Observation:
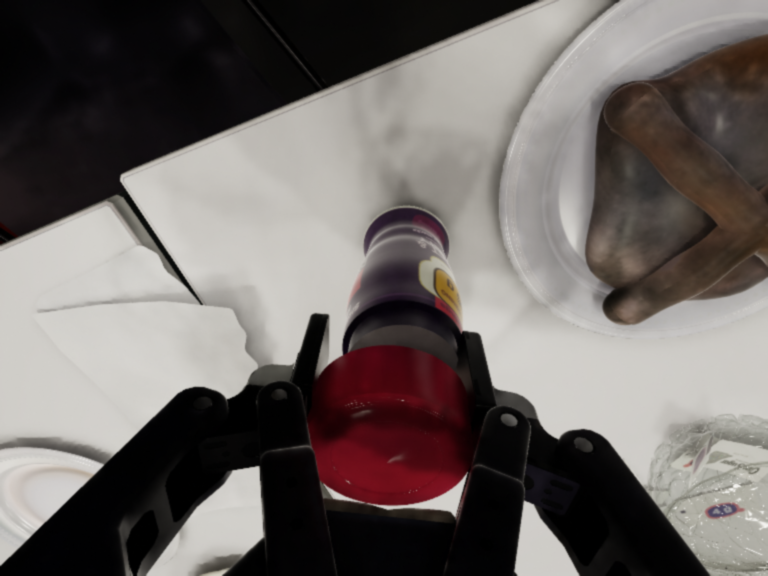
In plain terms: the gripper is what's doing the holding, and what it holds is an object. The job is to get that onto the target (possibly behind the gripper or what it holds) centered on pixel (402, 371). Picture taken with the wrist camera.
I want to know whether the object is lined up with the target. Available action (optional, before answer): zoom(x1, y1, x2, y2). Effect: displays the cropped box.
zoom(240, 190, 530, 480)
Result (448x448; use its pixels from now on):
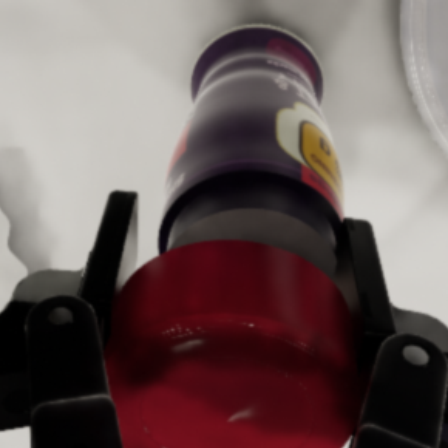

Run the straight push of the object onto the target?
No. Shift the object 3.9 mm right and 2.6 mm to the far side. Then push it straight on.

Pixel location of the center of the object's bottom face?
(231, 330)

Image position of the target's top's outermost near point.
(254, 208)

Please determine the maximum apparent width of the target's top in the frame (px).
175

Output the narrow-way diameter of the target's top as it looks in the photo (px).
133

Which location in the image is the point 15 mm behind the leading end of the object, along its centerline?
(228, 389)

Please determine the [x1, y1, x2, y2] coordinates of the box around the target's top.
[164, 209, 338, 343]

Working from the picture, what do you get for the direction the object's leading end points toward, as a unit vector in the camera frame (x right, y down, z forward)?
[0.05, -0.53, 0.84]

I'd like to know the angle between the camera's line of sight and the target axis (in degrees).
41.3

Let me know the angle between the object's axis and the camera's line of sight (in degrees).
47.0

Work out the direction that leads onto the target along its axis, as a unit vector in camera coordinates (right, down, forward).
[0.06, -0.51, 0.86]

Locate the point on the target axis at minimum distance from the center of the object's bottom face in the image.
(249, 340)

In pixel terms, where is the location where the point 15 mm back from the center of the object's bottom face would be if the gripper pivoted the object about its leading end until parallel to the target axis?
(227, 387)

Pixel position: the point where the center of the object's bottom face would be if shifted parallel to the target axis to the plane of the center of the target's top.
(234, 271)
